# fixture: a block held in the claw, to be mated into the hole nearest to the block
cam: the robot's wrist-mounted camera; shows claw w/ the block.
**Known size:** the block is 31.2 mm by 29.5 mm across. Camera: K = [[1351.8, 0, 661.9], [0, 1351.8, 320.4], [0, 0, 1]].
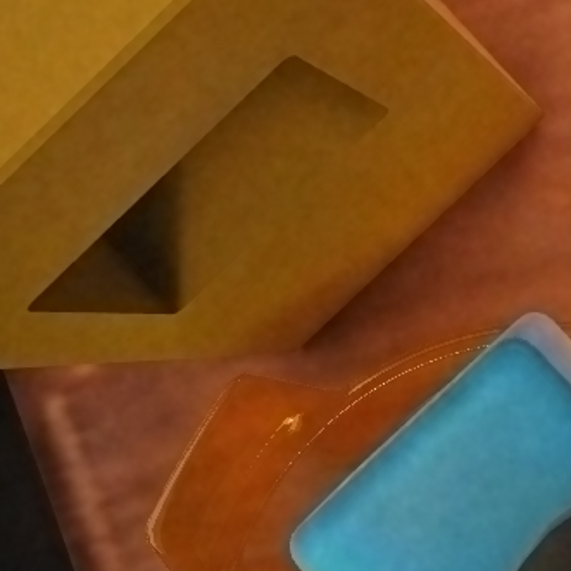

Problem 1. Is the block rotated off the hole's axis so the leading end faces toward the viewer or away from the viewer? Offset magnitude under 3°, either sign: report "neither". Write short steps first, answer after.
If it were straight, the block would be seen about 83° from end-on
It's seen about 91° from end-on
Its rear end leans 91 - 83 = 8° away from the viewer, so its leading end points toward the viewer
So: Toward

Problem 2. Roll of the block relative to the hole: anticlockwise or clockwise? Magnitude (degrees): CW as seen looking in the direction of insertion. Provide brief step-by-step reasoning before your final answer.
Across its leading end, its midline runs from (313, 510) to (524, 314)
Matched to the hole, that would run from (314, 509) to (524, 315)
So it's rolled about 0°
So: 0°

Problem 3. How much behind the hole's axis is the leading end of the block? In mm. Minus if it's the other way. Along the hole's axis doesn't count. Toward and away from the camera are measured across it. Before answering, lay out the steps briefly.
Leading end at (418, 413), hole at (227, 199)
Gap along the axis ≈ 27.6 mm
Pushed straight in, it lands at (246, 221)
Its miss has a component of 29.3 px away from the viewer
Scale that way ≈ 3.13 px/mm
Offset = 29.3 / 3.13 = 9.4 mm
So: 9.4

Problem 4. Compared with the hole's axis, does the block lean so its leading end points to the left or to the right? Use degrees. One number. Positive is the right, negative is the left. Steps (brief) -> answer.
Leading end at (418, 413)
10 mm back along its center line: (484, 481)
If it were straight, that would be at (482, 483)
The difference has a component of 2.7 px to the right
At about 9.62 px/mm, that's 2.7 / 9.62 = 0.3 mm
Its rear end leans asin(0.3 / 10) = 2° that way, so its leading end points to the left
So: -2

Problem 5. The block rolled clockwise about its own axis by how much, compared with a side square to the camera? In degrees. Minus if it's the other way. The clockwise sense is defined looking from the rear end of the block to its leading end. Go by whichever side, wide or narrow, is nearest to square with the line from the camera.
-13
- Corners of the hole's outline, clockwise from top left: (22, 311), (290, 52), (391, 110), (177, 314)
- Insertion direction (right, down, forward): [-0.68, -0.73, 0.06]
